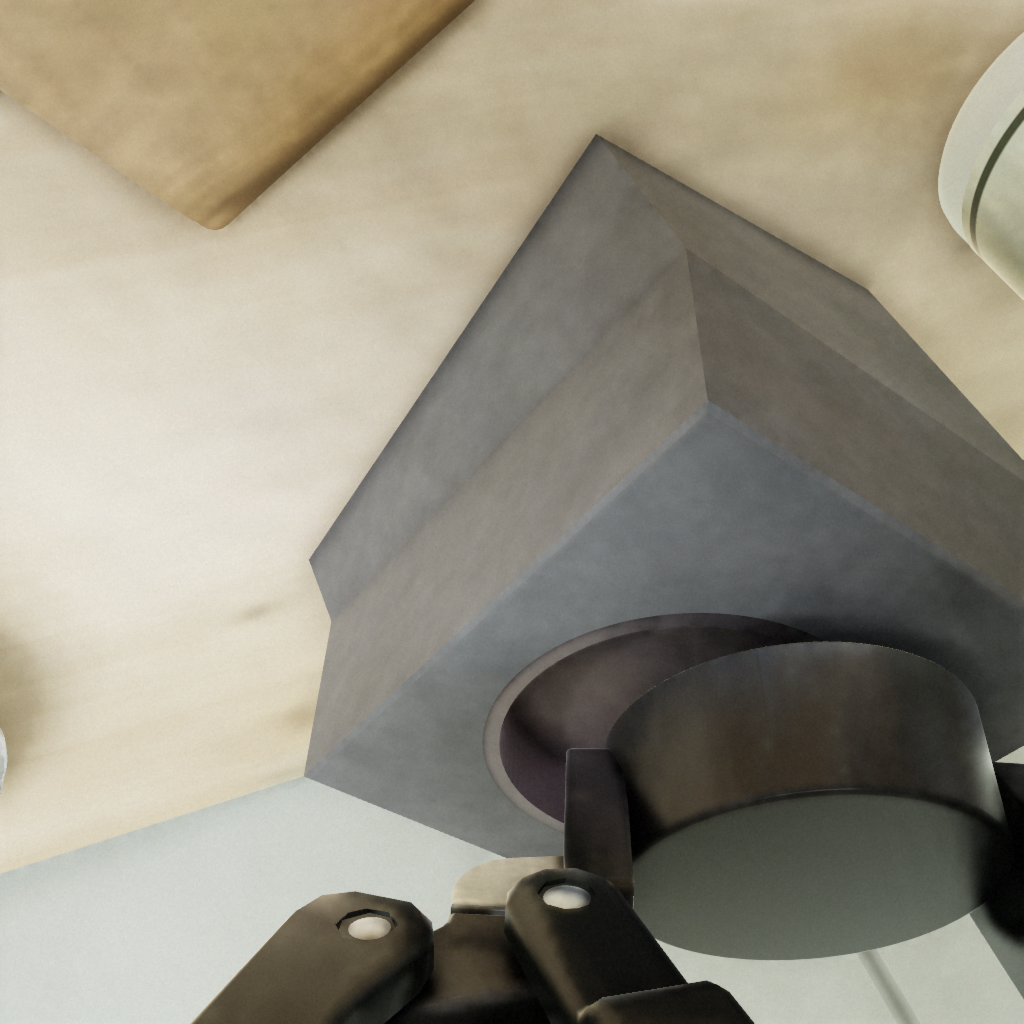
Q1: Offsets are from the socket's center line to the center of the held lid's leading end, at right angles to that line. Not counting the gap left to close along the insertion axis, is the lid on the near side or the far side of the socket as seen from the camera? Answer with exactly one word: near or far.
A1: near
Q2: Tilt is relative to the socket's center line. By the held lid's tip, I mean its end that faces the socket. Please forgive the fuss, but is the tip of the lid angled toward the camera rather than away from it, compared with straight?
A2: Yes
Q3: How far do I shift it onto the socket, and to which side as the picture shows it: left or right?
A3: 14.6 mm to the left
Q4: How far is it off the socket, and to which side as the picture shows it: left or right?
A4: 14.6 mm to the right
